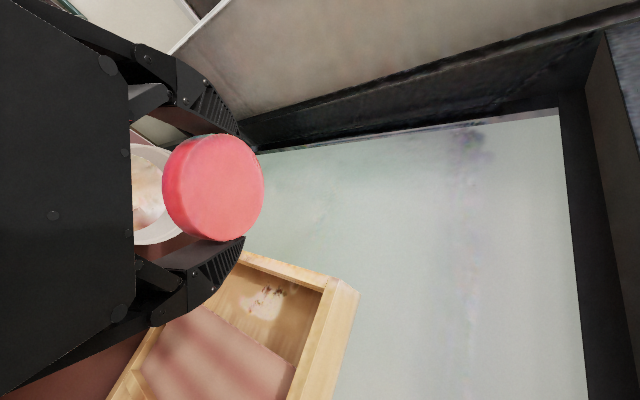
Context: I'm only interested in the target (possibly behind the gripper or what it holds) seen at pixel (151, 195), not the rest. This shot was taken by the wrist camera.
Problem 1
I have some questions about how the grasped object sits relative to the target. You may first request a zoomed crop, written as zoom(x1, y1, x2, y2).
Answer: zoom(0, 10, 350, 360)
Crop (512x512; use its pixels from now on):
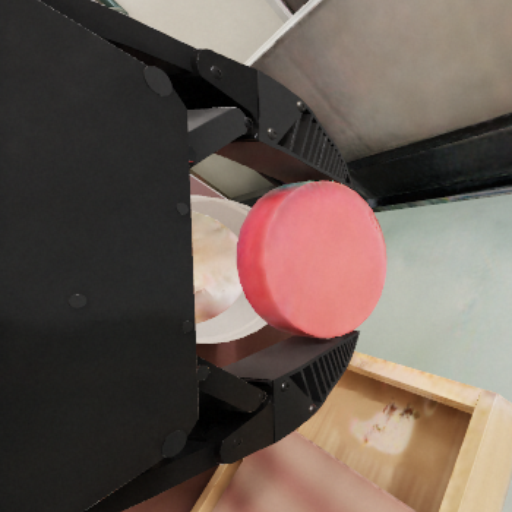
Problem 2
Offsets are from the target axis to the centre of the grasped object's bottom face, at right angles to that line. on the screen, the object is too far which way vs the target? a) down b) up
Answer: b
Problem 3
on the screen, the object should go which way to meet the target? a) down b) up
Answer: a
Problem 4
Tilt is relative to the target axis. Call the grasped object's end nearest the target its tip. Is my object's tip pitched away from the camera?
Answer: No.
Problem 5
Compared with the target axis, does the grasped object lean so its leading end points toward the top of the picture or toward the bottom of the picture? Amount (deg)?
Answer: Down, 1°
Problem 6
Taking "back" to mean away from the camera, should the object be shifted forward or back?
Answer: forward
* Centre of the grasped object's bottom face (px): (314, 260)
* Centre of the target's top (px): (221, 271)
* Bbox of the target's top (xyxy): [117, 197, 294, 343]
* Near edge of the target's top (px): (115, 268)
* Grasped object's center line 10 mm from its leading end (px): (329, 260)
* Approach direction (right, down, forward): [-0.79, -0.04, 0.61]
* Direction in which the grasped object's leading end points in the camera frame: [-0.91, -0.02, 0.41]
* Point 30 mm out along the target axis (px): (247, 272)
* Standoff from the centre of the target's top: 20.5 mm
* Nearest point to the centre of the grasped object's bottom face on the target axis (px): (238, 272)
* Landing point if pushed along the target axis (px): (294, 260)
